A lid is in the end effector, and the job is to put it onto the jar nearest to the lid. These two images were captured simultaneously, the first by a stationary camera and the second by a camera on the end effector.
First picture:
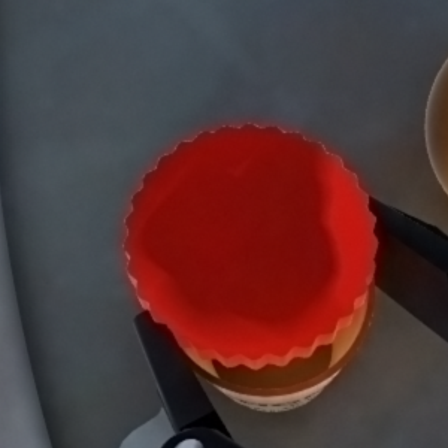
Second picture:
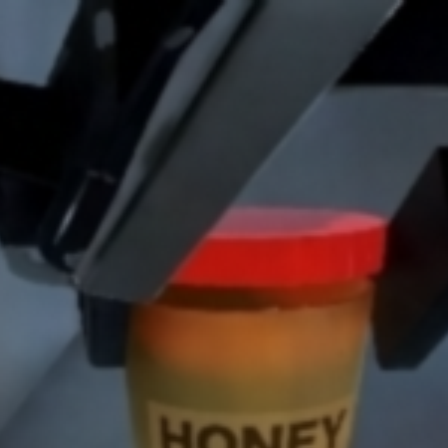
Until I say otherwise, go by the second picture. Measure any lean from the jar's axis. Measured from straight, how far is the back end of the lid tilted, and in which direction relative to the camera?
2°, away from the camera
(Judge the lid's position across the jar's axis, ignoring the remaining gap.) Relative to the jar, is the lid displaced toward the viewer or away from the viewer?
Away from the viewer
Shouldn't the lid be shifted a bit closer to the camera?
Yes
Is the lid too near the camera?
No
